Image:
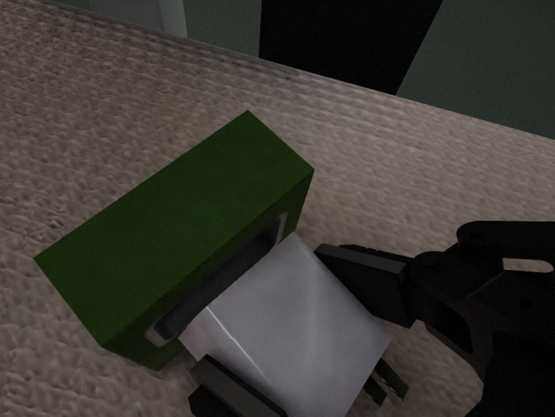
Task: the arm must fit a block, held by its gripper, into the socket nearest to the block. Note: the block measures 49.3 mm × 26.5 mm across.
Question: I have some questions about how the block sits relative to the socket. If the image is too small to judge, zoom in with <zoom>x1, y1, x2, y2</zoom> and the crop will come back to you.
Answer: <zoom>110, 97, 430, 417</zoom>
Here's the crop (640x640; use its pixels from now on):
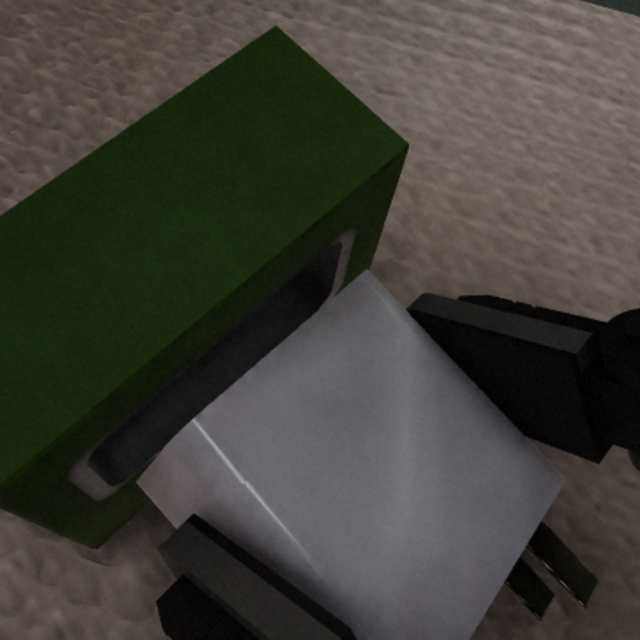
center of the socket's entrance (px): (226, 365)
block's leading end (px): (258, 369)
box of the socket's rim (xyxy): [81, 233, 345, 490]
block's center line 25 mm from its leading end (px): (358, 480)
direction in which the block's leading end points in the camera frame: [-0.68, -0.72, 0.12]
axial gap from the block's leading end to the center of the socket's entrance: 4.2 mm
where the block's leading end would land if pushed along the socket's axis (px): (242, 352)
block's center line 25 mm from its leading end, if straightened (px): (361, 479)
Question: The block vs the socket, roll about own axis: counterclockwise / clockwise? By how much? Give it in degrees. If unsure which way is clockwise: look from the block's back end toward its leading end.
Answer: clockwise, 20°
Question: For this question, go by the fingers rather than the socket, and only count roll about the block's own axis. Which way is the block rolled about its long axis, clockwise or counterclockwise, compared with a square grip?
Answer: clockwise
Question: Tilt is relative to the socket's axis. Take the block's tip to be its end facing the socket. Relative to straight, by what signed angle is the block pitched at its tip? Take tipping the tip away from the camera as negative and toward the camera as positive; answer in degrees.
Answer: +8°
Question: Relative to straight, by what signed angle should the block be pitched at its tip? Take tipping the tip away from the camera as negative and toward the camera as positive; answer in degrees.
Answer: -8°
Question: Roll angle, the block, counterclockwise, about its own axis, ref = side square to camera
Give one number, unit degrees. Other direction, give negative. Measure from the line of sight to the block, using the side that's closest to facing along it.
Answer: -31
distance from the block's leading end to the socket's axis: 3.6 mm
